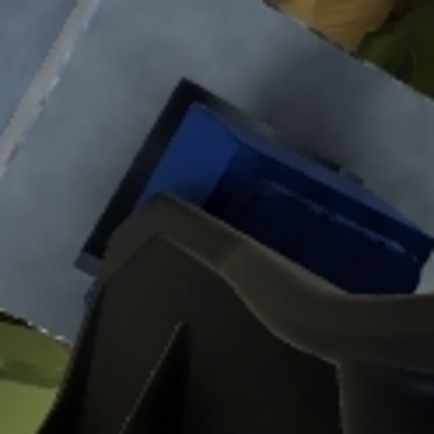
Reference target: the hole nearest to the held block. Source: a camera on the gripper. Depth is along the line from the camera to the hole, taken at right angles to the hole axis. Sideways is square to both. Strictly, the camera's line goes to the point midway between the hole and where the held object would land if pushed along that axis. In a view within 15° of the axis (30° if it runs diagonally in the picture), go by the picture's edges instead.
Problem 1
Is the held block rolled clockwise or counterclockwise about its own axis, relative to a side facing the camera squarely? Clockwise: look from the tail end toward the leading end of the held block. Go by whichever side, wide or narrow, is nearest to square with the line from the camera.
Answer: counterclockwise
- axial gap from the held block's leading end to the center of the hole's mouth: 8.8 mm
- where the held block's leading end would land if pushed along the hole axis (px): (220, 226)
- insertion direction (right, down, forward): [-0.14, -0.22, 0.96]
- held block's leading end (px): (231, 244)

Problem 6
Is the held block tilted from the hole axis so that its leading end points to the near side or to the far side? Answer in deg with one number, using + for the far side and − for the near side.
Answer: -8

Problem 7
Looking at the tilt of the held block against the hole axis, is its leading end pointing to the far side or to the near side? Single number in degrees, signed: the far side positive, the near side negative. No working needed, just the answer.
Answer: -8

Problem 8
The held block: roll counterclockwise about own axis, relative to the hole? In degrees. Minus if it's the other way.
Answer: 1
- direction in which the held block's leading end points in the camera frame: [-0.27, -0.30, 0.92]
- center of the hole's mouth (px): (220, 222)
